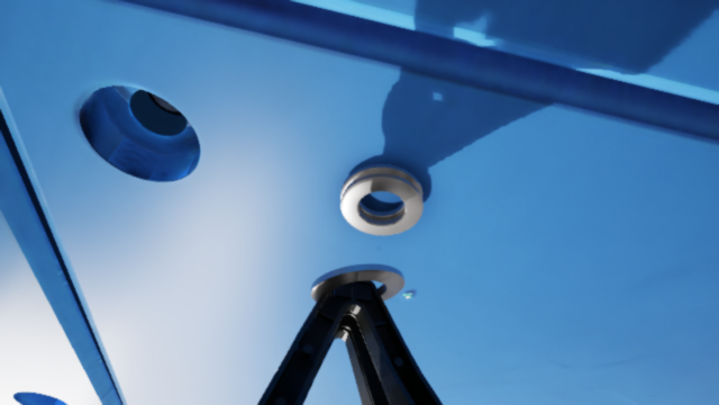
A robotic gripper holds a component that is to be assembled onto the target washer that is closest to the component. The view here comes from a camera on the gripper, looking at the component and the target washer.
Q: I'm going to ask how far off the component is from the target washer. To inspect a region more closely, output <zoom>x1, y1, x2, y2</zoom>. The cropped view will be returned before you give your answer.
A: <zoom>250, 120, 510, 380</zoom>
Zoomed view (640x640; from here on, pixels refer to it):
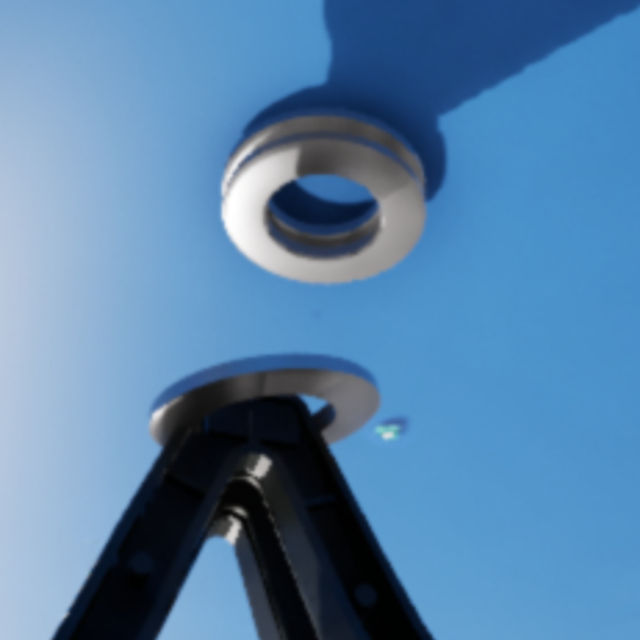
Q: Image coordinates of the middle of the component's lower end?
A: [263, 402]
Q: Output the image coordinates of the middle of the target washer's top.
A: [323, 219]
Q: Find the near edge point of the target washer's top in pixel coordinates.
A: [329, 142]
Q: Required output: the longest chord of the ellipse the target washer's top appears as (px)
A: 203 px
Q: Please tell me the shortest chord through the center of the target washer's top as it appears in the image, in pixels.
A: 144 px
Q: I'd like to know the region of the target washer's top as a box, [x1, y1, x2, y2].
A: [222, 143, 425, 286]
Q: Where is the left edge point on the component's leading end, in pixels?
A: [148, 416]
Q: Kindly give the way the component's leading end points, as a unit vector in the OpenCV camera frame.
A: [-0.13, -0.84, 0.53]
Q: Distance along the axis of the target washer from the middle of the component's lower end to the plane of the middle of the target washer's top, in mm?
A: 31 mm
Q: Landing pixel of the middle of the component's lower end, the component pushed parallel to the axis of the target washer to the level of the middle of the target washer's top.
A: [277, 233]
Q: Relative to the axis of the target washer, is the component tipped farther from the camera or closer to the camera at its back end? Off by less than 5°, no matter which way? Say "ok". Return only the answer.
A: farther
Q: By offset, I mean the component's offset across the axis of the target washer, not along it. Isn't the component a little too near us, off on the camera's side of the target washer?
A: No
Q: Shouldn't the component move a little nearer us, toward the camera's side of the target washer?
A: Yes
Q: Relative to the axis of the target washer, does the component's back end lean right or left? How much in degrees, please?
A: right, 11°
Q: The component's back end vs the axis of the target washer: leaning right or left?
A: right
